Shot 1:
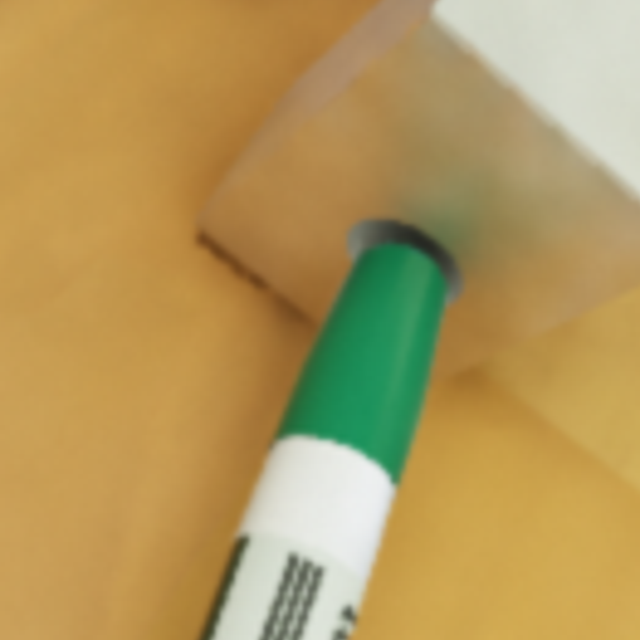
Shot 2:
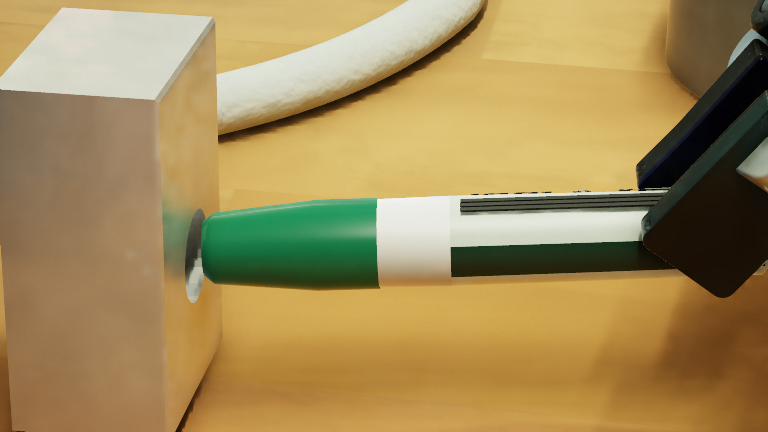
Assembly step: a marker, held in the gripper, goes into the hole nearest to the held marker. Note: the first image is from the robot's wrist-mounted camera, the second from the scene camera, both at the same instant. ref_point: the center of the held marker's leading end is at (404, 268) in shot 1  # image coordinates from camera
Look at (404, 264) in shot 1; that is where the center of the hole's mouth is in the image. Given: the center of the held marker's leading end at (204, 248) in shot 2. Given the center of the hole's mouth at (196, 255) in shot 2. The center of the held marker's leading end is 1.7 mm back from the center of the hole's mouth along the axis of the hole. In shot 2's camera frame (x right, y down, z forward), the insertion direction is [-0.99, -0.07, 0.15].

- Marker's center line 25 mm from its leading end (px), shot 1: (349, 413)
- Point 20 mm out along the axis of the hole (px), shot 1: (342, 369)
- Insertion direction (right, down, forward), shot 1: [0.45, -0.74, 0.50]
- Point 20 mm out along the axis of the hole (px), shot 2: (296, 263)
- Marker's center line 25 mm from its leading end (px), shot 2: (332, 245)
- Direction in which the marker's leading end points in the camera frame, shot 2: [-1.00, 0.02, 0.05]
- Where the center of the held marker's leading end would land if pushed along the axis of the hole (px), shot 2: (195, 247)
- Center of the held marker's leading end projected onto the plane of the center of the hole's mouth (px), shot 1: (409, 259)
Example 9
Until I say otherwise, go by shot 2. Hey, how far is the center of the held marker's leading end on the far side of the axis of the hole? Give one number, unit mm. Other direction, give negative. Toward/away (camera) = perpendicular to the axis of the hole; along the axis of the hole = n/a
-1
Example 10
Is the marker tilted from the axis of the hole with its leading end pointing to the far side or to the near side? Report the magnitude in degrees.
6° to the near side
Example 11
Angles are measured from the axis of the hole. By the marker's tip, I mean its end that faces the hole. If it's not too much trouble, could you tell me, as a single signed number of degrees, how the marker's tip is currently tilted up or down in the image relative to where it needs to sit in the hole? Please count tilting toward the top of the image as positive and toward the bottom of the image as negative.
-6°
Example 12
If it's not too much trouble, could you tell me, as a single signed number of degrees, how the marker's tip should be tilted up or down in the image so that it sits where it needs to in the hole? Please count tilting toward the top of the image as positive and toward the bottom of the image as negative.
+6°
